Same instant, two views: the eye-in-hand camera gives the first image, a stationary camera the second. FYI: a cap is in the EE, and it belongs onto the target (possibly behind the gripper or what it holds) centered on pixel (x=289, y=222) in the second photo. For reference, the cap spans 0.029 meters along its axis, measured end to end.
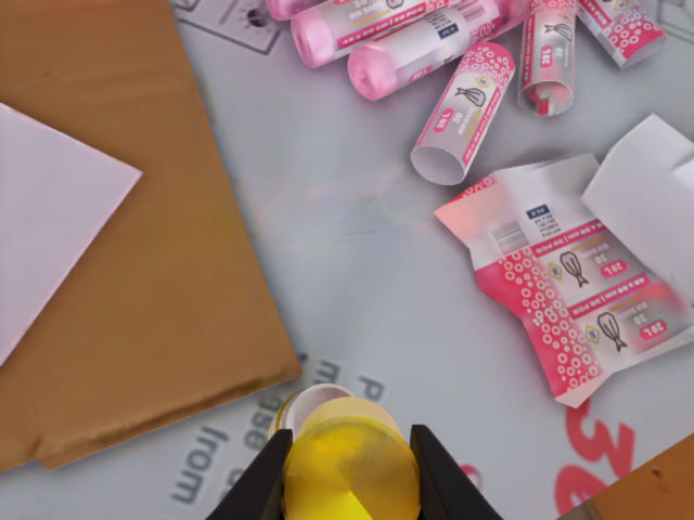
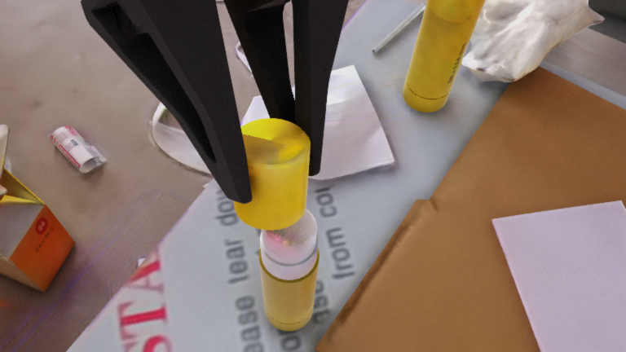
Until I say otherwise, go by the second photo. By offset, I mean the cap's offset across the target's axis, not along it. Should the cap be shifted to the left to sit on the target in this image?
No

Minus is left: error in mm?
-6.9 mm

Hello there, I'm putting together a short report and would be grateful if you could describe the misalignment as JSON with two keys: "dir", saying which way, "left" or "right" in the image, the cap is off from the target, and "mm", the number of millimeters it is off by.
{"dir": "left", "mm": 6.9}

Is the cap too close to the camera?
No.

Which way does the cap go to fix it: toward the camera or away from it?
Toward the camera, 4.2 mm.

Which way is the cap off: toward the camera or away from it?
Away from the camera, 4.2 mm.

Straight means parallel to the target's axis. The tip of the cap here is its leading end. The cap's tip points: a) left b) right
a

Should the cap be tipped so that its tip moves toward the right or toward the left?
Its tip should move toward the right.

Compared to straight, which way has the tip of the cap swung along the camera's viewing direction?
Toward the camera
